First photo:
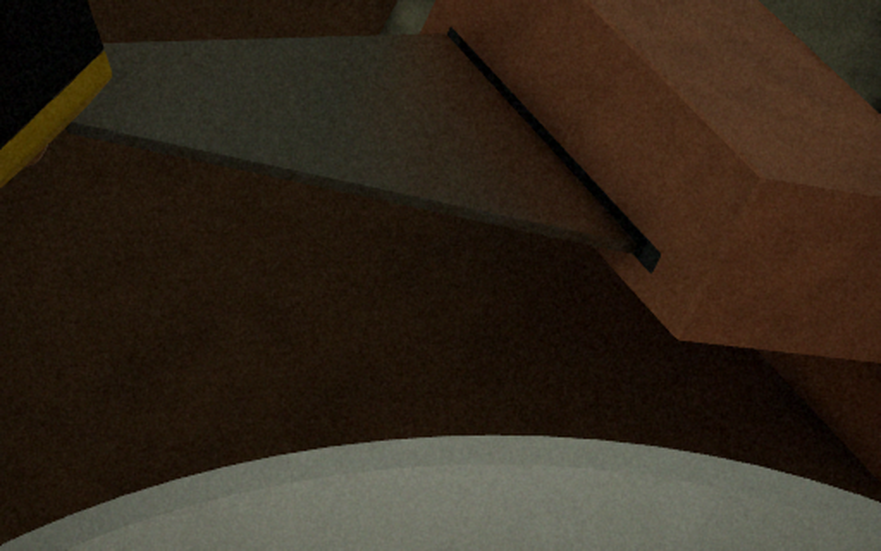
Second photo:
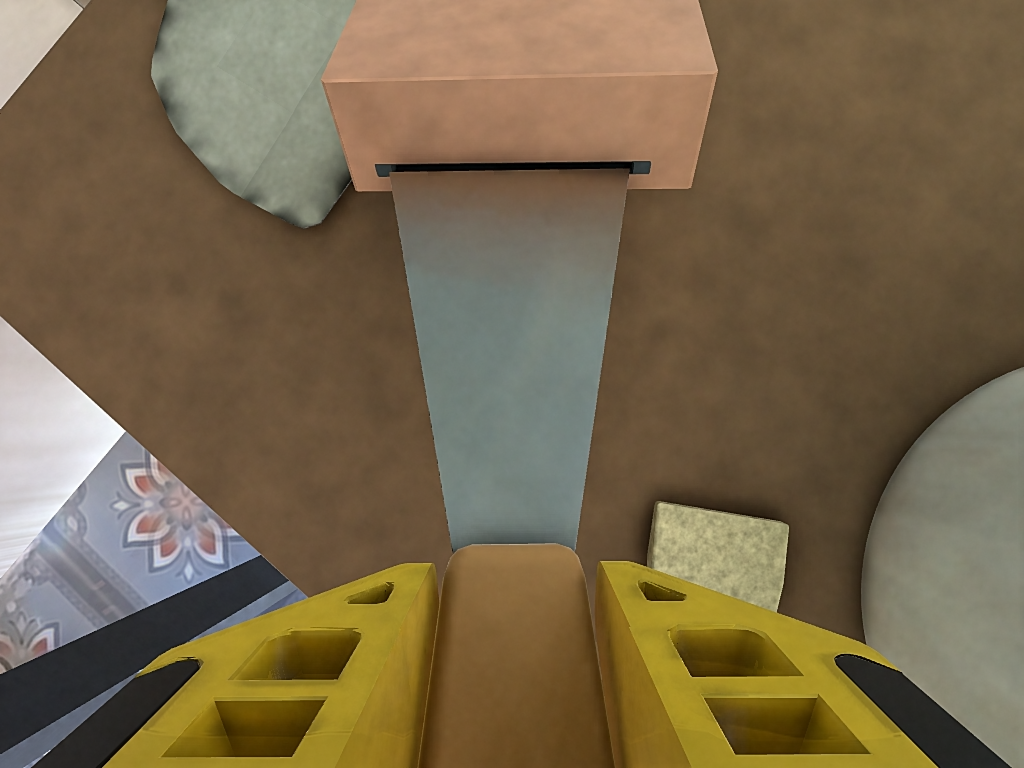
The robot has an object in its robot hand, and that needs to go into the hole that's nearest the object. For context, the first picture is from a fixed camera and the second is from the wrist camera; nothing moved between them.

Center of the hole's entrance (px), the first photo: (546, 144)
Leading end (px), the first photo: (537, 140)
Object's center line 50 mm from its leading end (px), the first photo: (305, 116)
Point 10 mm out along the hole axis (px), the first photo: (500, 137)
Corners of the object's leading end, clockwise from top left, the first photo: (447, 33), (639, 244), (634, 254), (442, 43)
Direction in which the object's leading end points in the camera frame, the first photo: [0.75, 0.05, 0.66]
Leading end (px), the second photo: (509, 172)
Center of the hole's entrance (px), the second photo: (511, 169)
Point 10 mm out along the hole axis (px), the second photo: (508, 193)
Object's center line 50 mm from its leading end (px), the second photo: (511, 320)
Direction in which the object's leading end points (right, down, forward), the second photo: [-0.01, -0.82, 0.57]
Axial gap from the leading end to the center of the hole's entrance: 0.0020 m
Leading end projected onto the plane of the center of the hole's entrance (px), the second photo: (509, 167)
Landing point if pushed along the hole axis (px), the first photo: (546, 141)
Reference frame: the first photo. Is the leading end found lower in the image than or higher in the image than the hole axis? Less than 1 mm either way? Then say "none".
none
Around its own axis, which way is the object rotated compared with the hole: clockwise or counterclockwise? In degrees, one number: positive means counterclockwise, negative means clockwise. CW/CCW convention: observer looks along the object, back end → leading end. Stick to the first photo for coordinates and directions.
-2
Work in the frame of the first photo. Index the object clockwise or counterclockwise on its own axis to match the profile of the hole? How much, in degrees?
Counterclockwise, 2 deg
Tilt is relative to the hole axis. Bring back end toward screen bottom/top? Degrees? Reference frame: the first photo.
Toward screen top, 2°
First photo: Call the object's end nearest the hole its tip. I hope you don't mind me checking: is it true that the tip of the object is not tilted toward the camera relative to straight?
Yes
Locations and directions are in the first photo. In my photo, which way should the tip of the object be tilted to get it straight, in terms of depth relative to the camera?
Toward the camera
